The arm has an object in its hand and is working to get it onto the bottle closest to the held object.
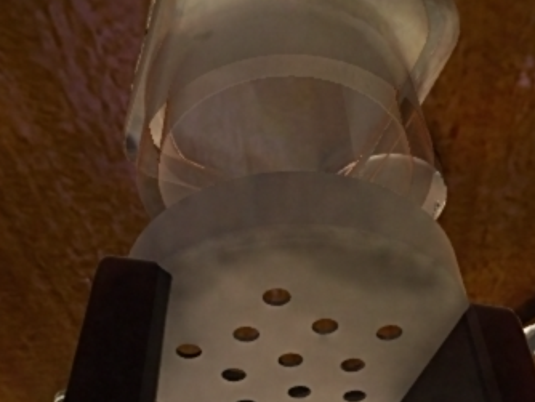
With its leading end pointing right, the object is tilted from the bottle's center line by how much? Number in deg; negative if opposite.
1
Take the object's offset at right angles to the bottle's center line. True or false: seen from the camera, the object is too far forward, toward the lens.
False
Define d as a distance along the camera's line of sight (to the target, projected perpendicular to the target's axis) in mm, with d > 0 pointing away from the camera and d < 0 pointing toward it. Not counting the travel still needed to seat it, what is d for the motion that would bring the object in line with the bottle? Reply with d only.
-7.8
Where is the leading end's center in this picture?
(291, 293)
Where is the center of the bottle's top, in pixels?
(286, 184)
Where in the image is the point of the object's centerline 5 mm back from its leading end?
(292, 327)
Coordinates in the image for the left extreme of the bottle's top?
(137, 193)
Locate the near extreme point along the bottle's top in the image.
(278, 52)
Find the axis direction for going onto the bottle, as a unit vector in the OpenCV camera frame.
[-0.04, -0.71, 0.70]
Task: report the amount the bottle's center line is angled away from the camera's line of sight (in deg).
42
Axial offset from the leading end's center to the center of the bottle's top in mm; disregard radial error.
11.4 mm
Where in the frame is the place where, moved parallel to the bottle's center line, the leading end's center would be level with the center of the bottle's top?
(287, 227)
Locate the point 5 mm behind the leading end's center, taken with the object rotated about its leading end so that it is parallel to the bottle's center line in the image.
(292, 327)
